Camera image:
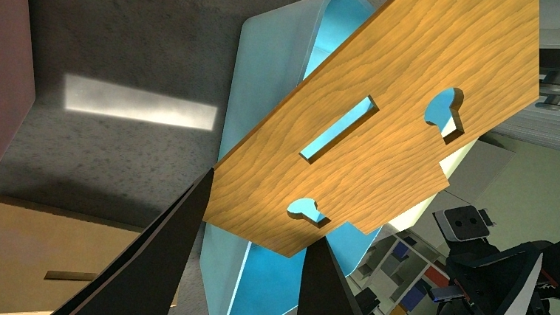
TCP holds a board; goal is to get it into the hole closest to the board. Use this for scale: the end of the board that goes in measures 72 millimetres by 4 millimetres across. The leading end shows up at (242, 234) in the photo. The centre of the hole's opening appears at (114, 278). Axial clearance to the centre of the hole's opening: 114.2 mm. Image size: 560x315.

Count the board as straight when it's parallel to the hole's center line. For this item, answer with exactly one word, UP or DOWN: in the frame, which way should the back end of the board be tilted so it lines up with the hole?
DOWN

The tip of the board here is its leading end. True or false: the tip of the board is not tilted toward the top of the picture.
True

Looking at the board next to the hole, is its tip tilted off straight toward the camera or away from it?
Its tip is tilted off away from the camera.

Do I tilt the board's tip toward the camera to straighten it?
Yes.
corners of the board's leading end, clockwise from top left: (177, 201), (287, 252), (288, 258), (174, 209)
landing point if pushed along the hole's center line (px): (110, 281)
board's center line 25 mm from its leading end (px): (279, 207)
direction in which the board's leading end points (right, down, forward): [-0.73, 0.63, 0.29]
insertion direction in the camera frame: [-0.85, 0.41, 0.33]
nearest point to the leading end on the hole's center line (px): (244, 232)

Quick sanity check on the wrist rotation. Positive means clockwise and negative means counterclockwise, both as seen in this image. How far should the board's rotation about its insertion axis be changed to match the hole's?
-12°

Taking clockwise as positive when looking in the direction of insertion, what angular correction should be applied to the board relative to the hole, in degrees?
-12°

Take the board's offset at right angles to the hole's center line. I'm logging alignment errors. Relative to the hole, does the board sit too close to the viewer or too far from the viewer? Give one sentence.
It sits too close to the viewer.

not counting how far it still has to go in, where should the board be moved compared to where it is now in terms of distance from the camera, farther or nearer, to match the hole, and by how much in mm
farther, 2.6 mm

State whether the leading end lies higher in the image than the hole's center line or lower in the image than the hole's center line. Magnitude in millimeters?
0.8 mm lower
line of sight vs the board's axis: 53°
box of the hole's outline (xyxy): [43, 270, 162, 283]
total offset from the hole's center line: 2.7 mm
